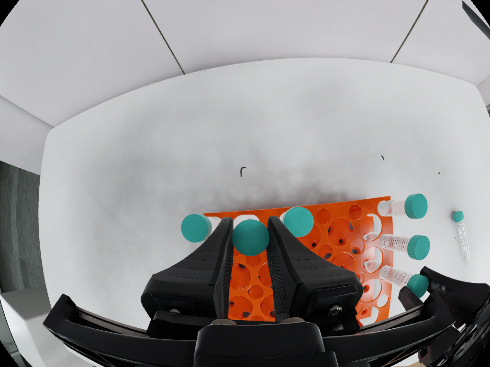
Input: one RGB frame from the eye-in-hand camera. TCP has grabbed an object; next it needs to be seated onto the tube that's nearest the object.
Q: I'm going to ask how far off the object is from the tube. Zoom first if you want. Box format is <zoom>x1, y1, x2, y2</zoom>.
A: <zoom>200, 180, 300, 280</zoom>
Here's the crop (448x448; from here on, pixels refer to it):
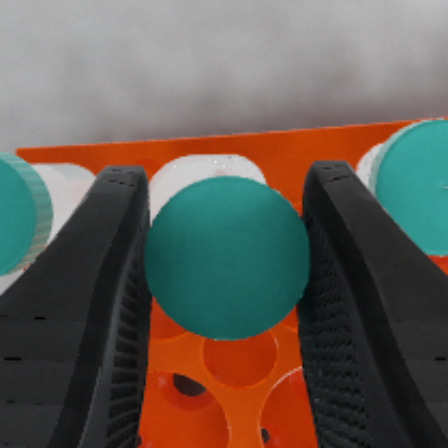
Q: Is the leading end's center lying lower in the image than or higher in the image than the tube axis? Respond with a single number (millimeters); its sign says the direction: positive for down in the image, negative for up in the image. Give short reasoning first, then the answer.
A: Leading end at (225, 254), tube at (196, 209)
Gap along the axis ≈ 15.5 mm
Pushed straight on, it lands at (234, 243)
Its miss has a component of 33.5 px down in the image
Scale that way ≈ 6.48 px/mm
Offset = 33.5 / 6.48 = 5.2 mm
Answer: 5.2
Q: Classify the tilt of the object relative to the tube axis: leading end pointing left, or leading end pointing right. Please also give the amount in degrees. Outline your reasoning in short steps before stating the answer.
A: Leading end at (225, 254)
10 mm back along its center line: (227, 258)
If it were straight, that would be at (219, 262)
The difference has a component of 8.5 px right
At about 8.03 px/mm, that's 8.5 / 8.03 = 1.1 mm
Its rear end leans asin(1.1 / 10) = 6° that way, so its leading end points left
Answer: 6° left
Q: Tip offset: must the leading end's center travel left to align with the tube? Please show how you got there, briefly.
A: Leading end at (225, 254), tube at (196, 209)
Gap along the axis ≈ 15.5 mm
Pushed straight on, it lands at (234, 243)
Its miss has a component of 38.0 px right
Scale that way ≈ 6.53 px/mm
Offset = 38.0 / 6.53 = 5.8 mm
Answer: Yes
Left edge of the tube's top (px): (141, 208)
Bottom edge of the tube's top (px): (196, 263)
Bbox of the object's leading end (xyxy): [146, 175, 305, 331]
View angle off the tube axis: 7°
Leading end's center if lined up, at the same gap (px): (183, 215)
